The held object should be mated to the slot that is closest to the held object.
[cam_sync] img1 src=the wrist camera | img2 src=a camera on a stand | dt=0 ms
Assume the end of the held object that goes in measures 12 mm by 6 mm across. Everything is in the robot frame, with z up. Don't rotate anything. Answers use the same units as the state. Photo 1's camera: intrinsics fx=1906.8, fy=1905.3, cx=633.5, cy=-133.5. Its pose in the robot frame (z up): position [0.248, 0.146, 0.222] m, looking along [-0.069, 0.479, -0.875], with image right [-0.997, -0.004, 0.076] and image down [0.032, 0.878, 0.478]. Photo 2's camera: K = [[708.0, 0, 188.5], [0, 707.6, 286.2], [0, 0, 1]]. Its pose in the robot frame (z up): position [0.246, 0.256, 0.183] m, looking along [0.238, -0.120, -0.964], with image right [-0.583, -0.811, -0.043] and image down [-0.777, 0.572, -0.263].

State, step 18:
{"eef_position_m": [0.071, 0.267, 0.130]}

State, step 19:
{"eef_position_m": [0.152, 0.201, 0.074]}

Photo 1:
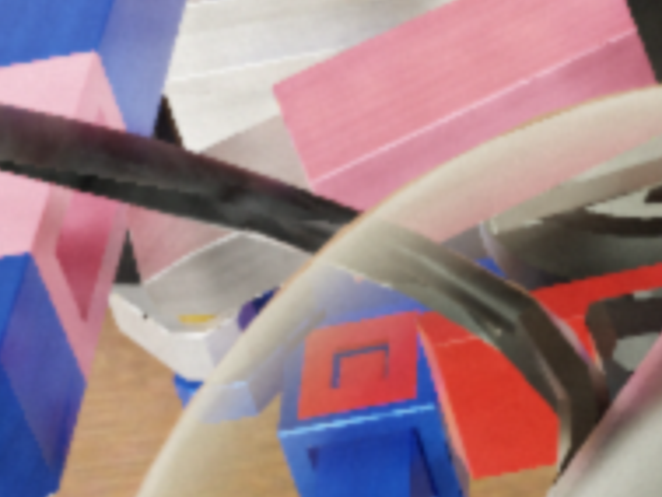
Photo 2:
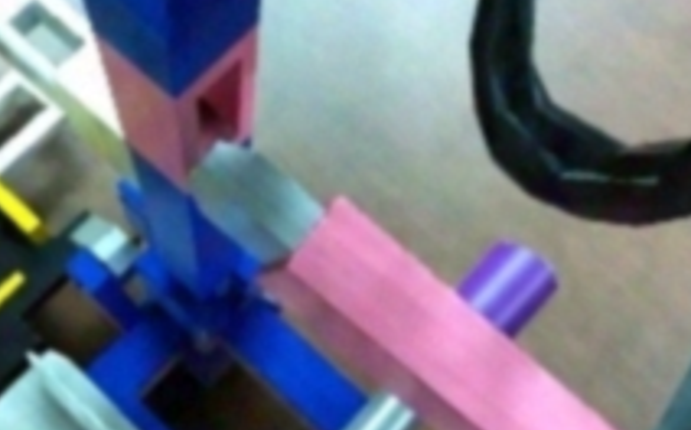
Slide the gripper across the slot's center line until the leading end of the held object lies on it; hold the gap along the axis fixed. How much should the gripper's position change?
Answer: [0.001, -0.005, 0.000]

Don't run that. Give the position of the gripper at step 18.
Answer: [0.071, 0.267, 0.130]

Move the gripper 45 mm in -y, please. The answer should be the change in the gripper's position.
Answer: [0.000, -0.045, 0.000]
